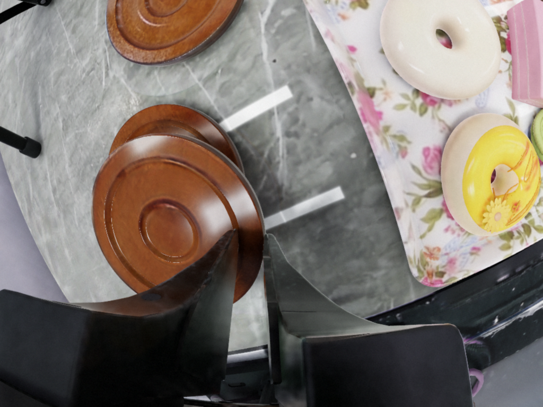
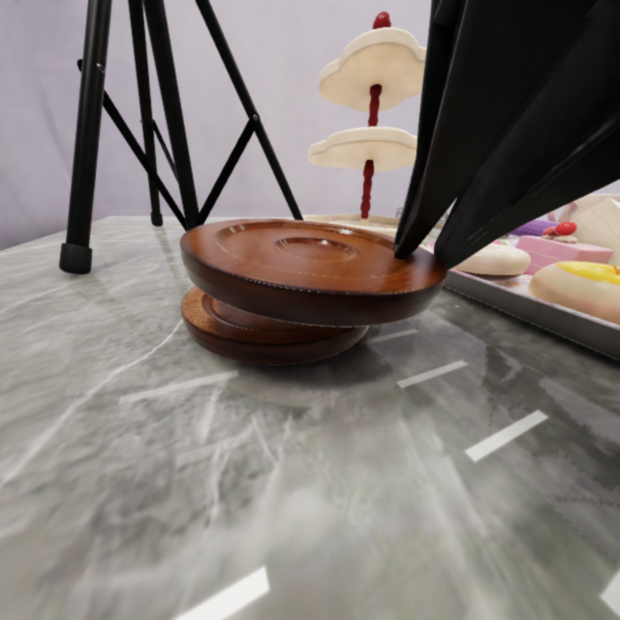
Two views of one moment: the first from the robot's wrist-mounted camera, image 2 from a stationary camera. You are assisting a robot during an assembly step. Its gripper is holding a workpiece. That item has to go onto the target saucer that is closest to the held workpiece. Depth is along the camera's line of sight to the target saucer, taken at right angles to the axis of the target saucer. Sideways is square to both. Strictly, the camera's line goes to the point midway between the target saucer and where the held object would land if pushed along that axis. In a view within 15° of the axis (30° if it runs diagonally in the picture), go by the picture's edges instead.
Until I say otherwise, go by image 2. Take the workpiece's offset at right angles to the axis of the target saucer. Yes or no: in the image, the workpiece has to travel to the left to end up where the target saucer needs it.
Yes

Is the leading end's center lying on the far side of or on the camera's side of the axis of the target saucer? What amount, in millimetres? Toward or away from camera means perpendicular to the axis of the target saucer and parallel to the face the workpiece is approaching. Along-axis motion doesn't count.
Camera's side, 21 mm

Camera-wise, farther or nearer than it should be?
Nearer

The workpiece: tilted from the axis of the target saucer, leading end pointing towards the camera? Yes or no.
No

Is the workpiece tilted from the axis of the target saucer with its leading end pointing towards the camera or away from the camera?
Away

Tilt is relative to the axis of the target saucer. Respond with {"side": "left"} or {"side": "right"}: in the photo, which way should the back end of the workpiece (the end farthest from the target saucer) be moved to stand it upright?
{"side": "left"}
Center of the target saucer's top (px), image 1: (164, 187)
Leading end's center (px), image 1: (173, 228)
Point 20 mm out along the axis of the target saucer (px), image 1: (147, 194)
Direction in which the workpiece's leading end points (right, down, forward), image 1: [0.13, -0.32, 0.94]
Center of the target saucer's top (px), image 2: (281, 291)
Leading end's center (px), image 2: (313, 263)
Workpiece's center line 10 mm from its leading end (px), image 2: (315, 242)
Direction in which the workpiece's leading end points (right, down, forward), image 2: [-0.10, 0.86, 0.50]
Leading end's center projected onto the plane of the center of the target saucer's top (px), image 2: (311, 307)
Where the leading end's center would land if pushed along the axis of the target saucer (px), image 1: (191, 215)

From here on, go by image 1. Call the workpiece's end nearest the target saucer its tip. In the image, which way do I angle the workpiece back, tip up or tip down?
Tip down

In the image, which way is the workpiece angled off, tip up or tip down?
Tip up
